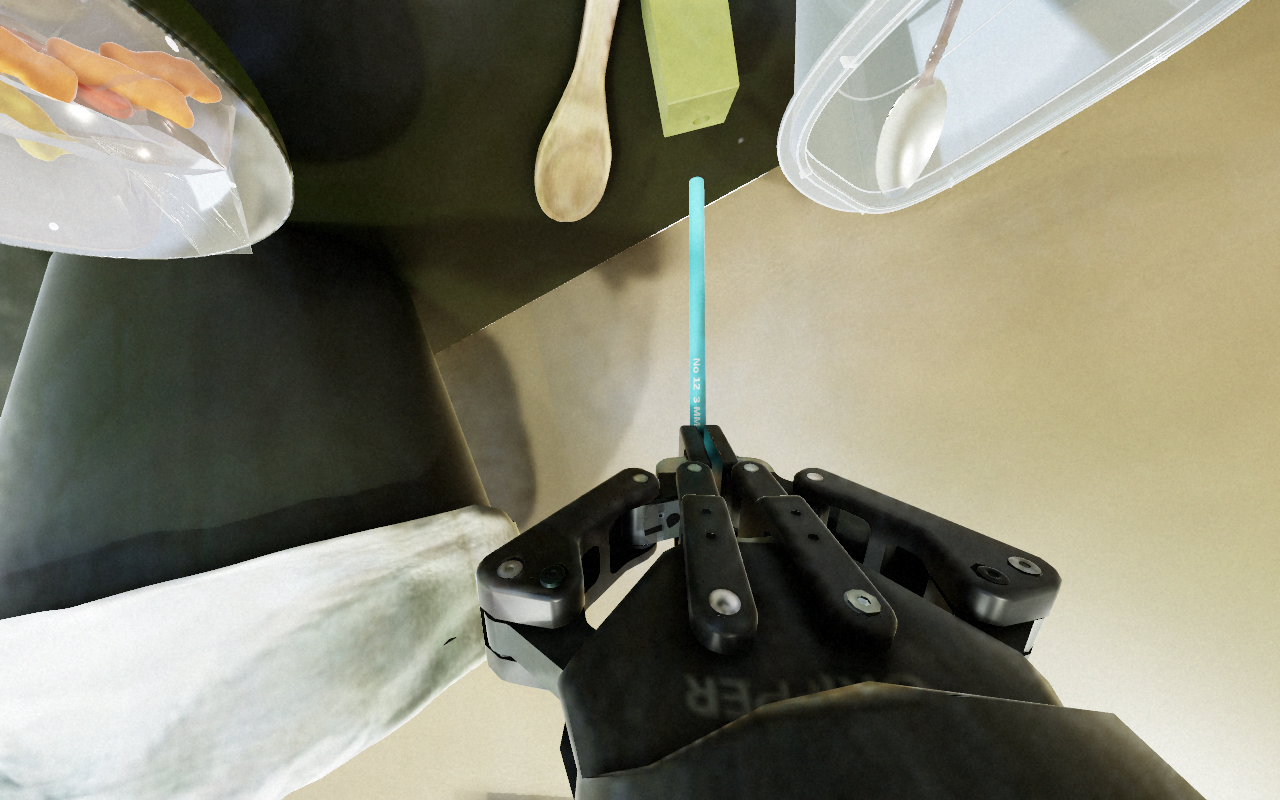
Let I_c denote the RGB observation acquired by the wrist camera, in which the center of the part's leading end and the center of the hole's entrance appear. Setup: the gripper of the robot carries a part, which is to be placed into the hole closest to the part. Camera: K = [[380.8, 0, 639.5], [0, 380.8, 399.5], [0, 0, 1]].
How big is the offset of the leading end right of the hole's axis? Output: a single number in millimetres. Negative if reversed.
-6.7
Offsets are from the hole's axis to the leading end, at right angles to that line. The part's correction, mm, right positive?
6.7 mm
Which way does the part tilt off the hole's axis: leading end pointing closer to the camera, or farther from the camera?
Farther
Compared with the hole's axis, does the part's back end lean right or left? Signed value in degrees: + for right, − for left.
-8
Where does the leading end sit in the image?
(696, 180)
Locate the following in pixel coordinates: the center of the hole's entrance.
(701, 120)
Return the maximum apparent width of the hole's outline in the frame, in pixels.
18
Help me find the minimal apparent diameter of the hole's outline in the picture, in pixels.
7
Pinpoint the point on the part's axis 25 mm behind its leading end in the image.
(696, 229)
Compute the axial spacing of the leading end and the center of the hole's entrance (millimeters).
24.2
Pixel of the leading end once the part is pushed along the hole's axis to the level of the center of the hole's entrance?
(687, 124)
